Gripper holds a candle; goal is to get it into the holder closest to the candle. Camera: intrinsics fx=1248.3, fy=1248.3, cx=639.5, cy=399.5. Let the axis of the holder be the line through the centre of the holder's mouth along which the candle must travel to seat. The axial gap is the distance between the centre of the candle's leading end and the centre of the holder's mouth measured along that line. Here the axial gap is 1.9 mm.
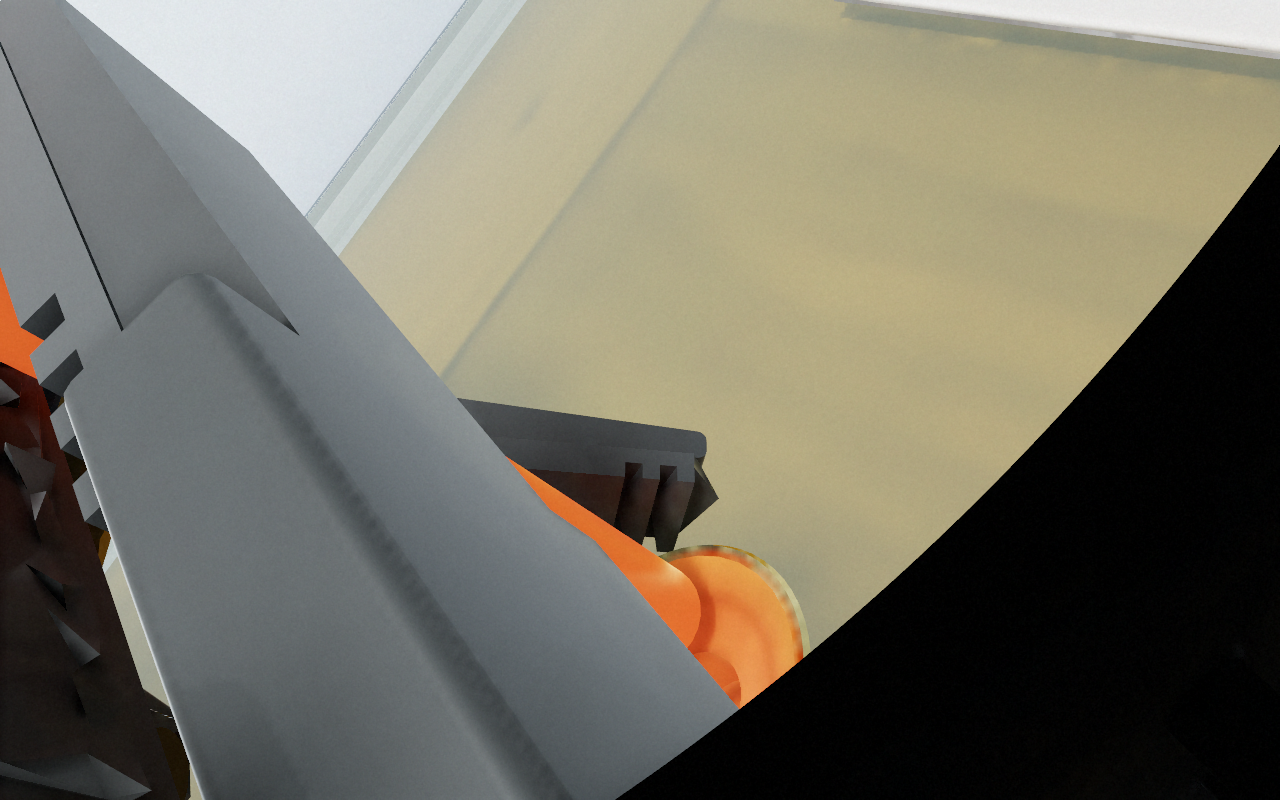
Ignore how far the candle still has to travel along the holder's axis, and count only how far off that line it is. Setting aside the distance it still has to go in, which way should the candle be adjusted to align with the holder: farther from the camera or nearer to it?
Nearer
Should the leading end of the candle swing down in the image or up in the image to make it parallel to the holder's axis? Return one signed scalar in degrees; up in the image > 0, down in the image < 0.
-1
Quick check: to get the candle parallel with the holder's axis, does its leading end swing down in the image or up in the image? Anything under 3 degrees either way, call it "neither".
neither
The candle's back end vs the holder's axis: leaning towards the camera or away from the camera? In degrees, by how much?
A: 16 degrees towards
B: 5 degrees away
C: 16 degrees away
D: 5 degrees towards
A
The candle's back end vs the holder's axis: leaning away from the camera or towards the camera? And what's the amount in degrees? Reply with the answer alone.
16 degrees towards
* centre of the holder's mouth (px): [668, 690]
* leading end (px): [656, 617]
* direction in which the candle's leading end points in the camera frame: [0.43, 0.38, 0.82]
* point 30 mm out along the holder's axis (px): [477, 585]
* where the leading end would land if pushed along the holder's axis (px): [666, 623]
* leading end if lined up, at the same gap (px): [657, 684]
